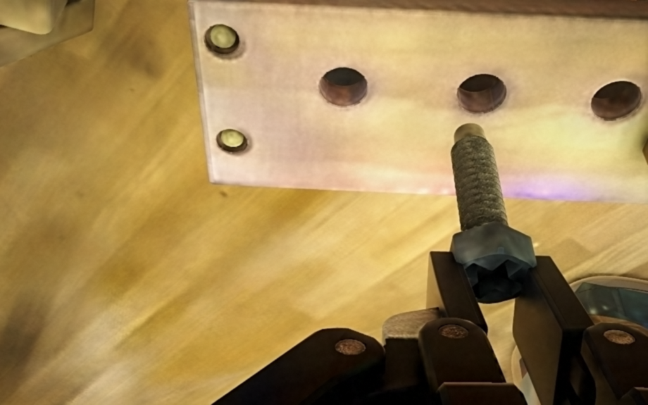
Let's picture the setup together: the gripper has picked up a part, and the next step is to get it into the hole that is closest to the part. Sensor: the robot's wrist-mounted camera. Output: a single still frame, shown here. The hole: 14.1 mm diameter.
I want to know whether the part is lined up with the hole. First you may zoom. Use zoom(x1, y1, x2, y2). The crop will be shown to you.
zoom(320, 0, 540, 220)
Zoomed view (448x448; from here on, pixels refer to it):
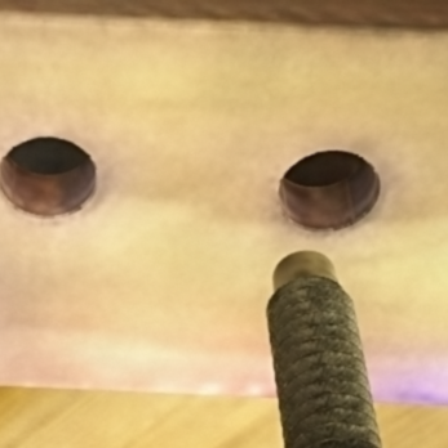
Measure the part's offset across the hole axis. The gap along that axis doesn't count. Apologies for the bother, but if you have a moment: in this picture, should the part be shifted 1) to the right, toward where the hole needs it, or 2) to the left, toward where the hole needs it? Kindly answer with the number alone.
1
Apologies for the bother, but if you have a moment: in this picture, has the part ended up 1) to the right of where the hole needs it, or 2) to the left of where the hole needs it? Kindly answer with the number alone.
2
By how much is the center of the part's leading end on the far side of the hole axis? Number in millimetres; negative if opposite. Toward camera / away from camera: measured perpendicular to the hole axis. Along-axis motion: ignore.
-3
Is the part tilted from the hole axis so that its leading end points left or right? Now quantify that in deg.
0°
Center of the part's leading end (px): (303,271)
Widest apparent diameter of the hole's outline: 100 px
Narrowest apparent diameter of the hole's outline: 77 px
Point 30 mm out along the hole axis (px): (353,331)
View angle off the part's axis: 42°
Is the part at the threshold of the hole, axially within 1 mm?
No
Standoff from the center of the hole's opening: 19 mm
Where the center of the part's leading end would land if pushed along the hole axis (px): (289,184)
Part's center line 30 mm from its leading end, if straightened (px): (328,431)
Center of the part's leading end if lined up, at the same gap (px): (343,279)
